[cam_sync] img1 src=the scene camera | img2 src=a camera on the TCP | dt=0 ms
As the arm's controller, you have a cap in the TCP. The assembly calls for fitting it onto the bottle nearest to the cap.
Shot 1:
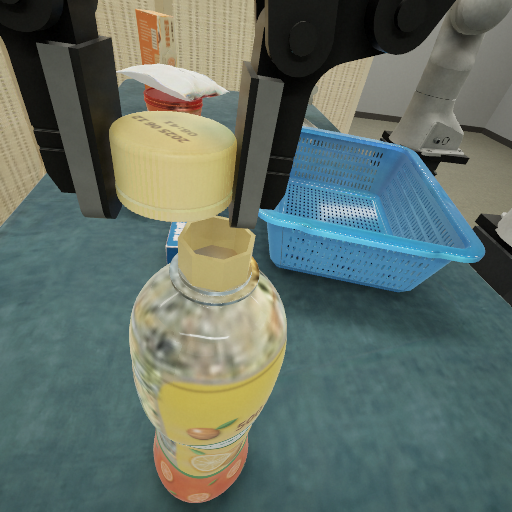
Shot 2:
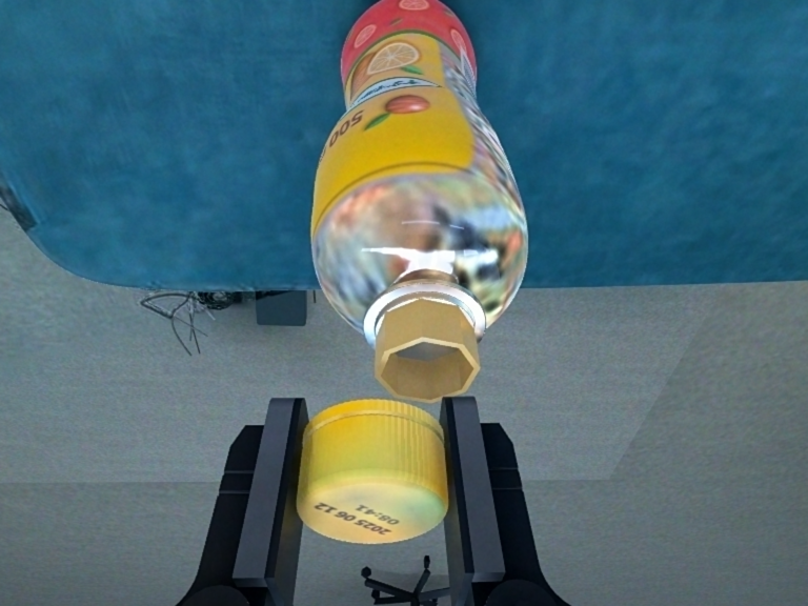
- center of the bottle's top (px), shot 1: [218, 236]
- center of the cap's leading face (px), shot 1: [177, 191]
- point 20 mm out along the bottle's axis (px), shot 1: [222, 180]
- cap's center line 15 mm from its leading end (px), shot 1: [176, 136]
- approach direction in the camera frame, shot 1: [-0.14, 0.75, 0.64]
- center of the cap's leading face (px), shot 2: [374, 439]
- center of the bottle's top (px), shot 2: [427, 372]
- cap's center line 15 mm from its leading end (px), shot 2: [372, 506]
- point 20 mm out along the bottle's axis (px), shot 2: [431, 446]
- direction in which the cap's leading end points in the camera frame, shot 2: [-0.03, -0.69, 0.72]
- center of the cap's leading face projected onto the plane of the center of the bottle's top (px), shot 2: [376, 378]
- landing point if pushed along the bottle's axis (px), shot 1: [178, 239]
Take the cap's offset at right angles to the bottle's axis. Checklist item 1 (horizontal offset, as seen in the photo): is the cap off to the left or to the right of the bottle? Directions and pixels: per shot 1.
Left
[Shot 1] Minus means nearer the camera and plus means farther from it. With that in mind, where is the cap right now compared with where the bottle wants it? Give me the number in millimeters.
-2.0 mm
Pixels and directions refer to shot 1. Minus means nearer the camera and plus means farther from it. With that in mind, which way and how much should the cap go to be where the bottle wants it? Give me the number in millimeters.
+2.0 mm
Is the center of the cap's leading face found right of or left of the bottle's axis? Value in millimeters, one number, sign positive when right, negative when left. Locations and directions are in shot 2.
-12.4
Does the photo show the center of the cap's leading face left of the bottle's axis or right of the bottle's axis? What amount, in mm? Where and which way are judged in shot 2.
left, 12.4 mm
